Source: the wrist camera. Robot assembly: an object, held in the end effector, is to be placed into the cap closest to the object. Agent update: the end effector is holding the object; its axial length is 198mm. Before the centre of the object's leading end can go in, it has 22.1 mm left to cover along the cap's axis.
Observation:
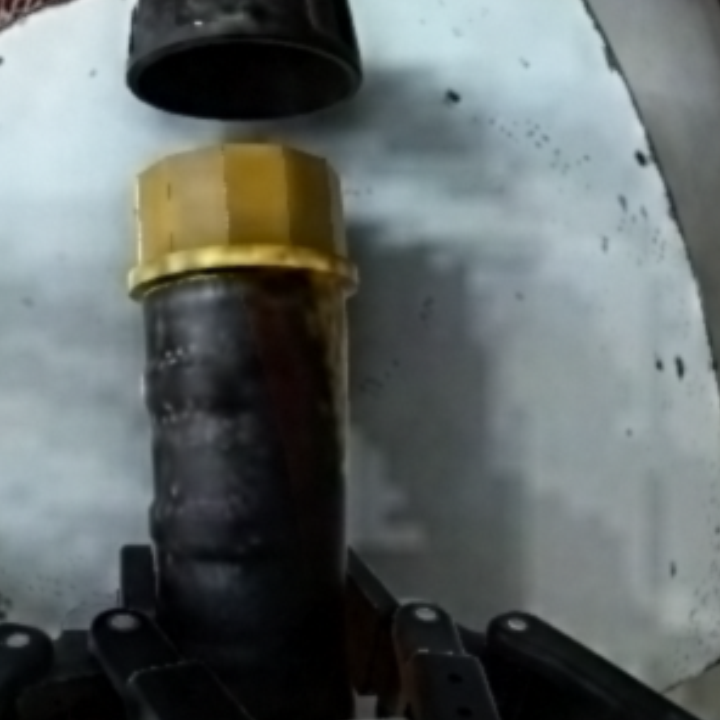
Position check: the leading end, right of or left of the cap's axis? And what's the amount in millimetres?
left, 2.6 mm
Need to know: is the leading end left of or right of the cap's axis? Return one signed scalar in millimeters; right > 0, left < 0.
-2.6
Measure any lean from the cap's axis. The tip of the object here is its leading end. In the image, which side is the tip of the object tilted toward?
Left
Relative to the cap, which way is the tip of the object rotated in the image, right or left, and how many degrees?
Left, 2.5 degrees
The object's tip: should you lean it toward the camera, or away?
toward
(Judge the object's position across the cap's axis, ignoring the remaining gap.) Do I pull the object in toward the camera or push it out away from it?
Pull it in toward the camera, 5.9 mm.
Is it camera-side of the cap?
No.
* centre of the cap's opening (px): (244, 85)
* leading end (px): (237, 183)
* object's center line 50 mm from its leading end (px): (249, 401)
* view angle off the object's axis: 69.1°
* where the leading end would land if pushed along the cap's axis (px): (233, 94)
